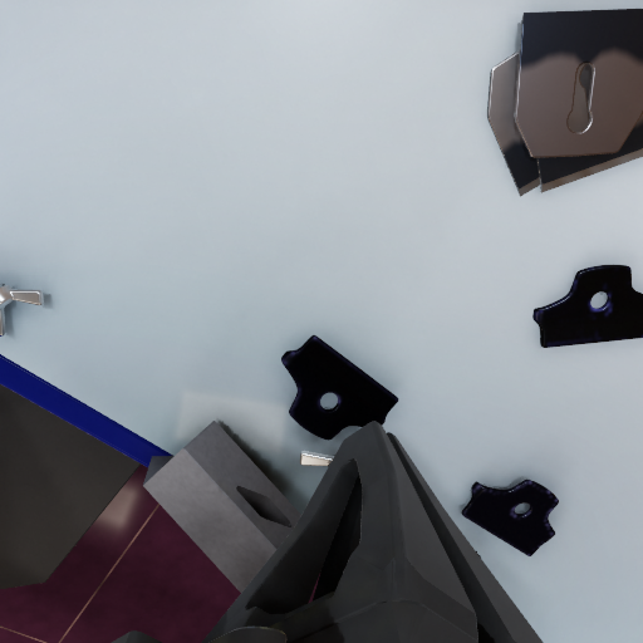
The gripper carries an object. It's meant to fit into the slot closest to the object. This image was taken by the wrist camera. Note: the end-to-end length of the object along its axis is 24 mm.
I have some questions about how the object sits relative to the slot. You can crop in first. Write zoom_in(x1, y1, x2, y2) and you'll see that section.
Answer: zoom_in(180, 420, 350, 590)
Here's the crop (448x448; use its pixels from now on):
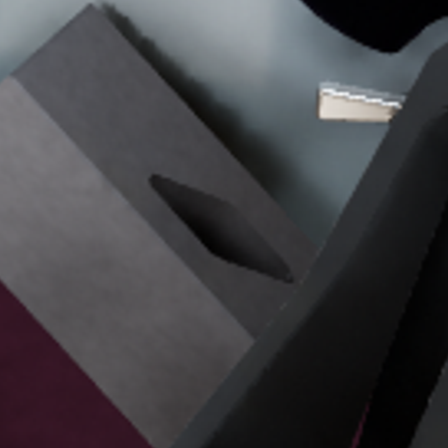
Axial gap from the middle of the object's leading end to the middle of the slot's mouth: 27.6 mm
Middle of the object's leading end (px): [371, 158]
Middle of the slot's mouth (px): [223, 229]
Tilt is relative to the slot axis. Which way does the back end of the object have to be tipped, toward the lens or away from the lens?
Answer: Toward the lens
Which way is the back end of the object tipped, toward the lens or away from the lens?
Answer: Away from the lens
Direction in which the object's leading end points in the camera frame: [-0.68, 0.59, 0.42]
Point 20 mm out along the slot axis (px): [316, 159]
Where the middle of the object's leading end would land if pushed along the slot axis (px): [238, 255]
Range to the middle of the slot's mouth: 20.4 cm
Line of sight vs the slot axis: 46°
